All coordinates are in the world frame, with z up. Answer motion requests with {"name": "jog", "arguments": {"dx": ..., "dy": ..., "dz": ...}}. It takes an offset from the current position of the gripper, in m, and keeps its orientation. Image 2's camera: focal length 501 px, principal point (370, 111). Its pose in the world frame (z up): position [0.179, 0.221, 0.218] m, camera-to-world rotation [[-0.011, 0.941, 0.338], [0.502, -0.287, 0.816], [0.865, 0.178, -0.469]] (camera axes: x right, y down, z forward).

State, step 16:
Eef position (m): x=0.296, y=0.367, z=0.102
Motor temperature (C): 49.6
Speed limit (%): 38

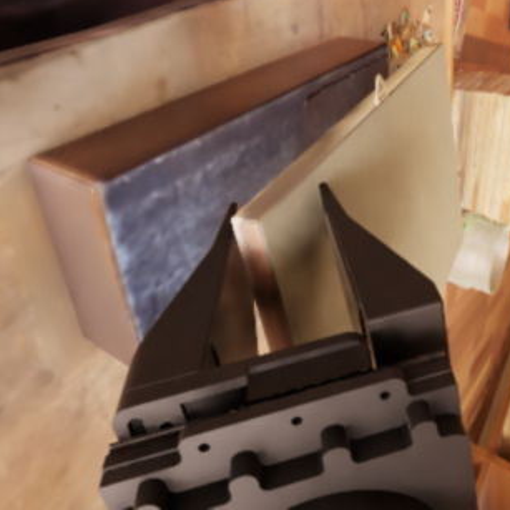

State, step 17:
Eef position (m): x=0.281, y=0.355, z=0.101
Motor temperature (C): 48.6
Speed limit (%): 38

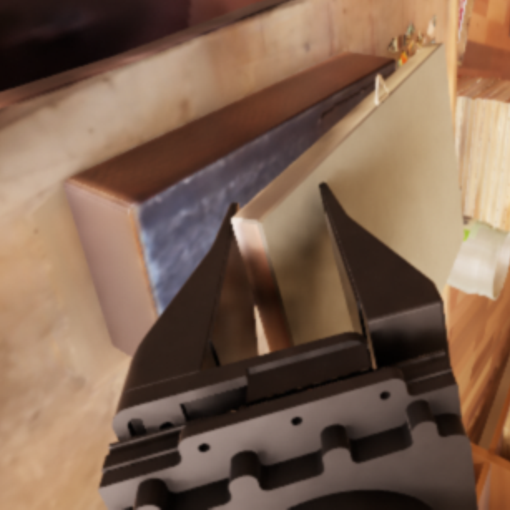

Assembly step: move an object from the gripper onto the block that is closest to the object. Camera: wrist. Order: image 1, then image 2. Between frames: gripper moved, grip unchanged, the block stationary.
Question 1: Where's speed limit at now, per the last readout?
38%
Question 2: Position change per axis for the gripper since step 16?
x=-0.015, y=-0.012, z=-0.001
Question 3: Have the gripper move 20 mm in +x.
{"name": "jog", "arguments": {"dx": 0.020, "dy": 0.000, "dz": 0.000}}
